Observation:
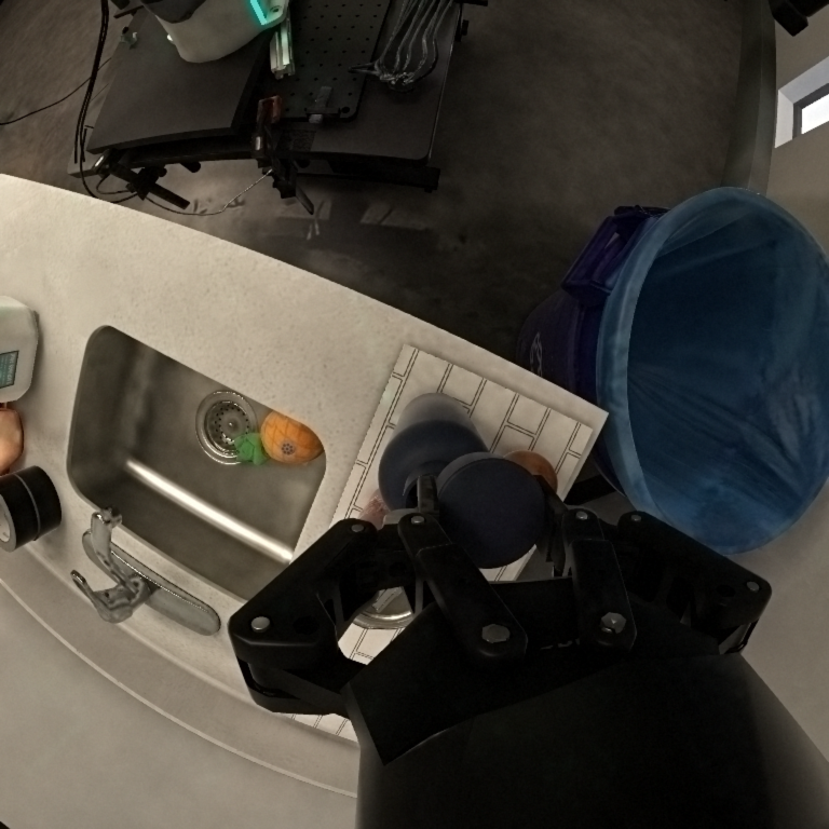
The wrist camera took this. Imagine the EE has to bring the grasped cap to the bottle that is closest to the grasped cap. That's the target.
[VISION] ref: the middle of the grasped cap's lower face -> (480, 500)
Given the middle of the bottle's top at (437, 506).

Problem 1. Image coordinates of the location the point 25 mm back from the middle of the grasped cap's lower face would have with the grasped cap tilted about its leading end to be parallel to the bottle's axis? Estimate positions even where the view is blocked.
(487, 524)
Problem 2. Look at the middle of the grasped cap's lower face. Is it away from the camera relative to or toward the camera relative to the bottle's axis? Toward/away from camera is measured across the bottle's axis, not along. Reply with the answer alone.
Toward
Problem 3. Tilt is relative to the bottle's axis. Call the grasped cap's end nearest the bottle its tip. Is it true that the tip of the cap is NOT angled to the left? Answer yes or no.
no
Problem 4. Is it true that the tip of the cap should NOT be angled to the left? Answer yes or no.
yes
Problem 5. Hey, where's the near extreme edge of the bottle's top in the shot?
(431, 472)
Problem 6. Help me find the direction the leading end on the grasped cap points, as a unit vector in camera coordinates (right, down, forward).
[0.01, 0.01, 1.00]
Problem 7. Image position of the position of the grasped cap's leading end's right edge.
(526, 490)
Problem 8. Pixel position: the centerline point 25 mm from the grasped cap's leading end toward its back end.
(490, 513)
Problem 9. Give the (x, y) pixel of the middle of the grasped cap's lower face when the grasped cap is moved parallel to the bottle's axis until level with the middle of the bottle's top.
(473, 480)
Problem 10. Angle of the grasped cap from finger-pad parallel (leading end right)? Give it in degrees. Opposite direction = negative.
0.4
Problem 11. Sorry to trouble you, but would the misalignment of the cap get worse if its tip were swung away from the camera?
Yes
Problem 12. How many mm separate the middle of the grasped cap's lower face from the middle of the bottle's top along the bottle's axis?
27.4 mm
